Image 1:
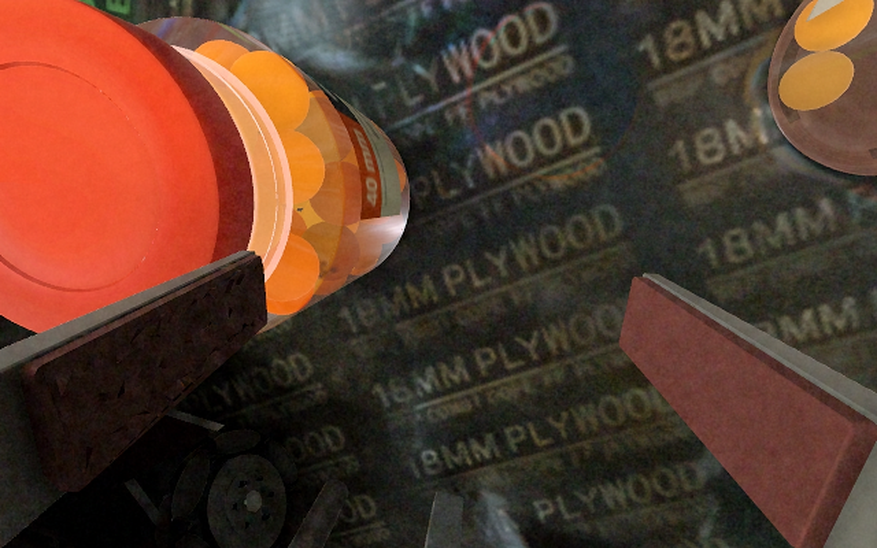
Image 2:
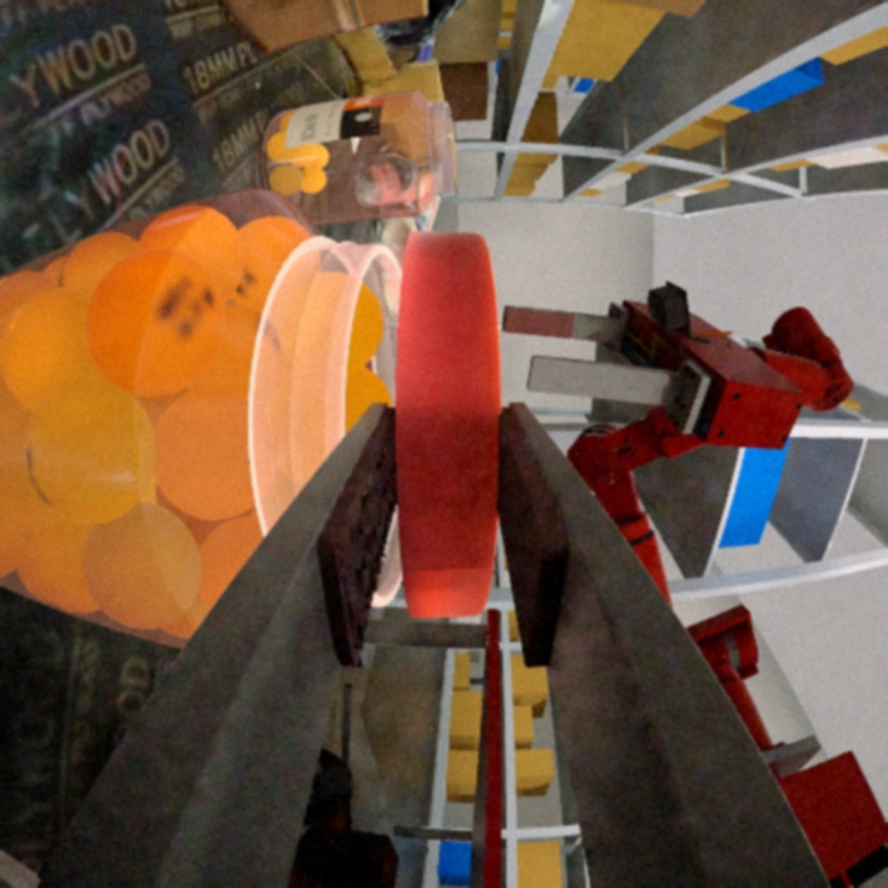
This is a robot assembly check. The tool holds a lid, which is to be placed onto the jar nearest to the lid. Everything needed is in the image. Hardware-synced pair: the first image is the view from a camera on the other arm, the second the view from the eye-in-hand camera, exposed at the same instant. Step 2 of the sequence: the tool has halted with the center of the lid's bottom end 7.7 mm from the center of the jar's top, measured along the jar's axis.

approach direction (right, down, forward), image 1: [0.13, -0.19, 0.97]
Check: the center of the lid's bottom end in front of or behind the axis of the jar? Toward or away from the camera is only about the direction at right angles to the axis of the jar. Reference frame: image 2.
in front
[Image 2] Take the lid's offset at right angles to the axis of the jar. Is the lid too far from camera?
No
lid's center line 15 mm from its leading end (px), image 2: [460, 424]
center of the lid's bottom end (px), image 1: [106, 184]
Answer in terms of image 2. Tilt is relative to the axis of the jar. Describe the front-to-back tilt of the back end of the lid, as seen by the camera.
Leaning away from the camera
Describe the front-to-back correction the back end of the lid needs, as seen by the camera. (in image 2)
Leaning toward the camera
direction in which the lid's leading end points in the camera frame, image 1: [0.06, -0.23, 0.97]
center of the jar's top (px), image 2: [394, 425]
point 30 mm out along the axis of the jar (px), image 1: [49, 186]
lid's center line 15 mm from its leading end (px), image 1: [69, 184]
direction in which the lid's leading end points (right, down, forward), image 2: [-1.00, 0.00, 0.00]
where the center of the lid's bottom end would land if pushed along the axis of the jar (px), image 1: [124, 185]
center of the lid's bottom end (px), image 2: [415, 424]
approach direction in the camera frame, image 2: [-1.00, 0.00, 0.07]
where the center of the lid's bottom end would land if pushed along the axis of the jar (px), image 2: [393, 424]
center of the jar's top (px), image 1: [128, 189]
